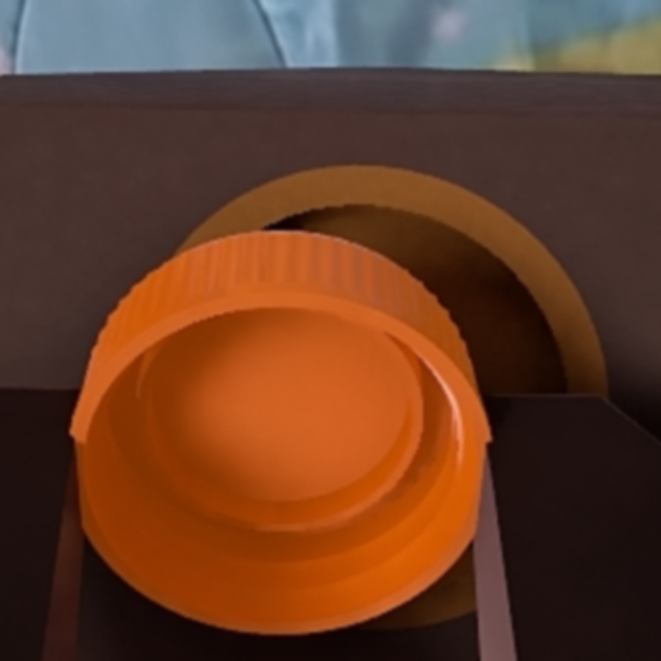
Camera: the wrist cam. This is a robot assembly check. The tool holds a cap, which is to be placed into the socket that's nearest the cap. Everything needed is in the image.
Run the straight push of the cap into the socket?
Not yet. Swing the cap's tail end 12° to the left and 17° toward the top of the picture, pivoting on its leading end. Shift the cap 4.3 mm to the right and 5.4 mm toward the bottom of the picture. Then push it straight in.

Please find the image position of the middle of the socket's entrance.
[361, 408]

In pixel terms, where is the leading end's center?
[280, 391]

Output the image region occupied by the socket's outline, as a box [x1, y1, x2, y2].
[165, 206, 568, 595]

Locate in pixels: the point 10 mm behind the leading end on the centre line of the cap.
[279, 467]

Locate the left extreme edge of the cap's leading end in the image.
[92, 401]

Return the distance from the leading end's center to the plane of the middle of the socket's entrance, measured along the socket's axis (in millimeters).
14.4

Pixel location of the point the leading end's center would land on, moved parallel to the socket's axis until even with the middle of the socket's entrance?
[314, 346]

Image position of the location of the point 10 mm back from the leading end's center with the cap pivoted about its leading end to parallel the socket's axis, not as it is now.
[251, 429]
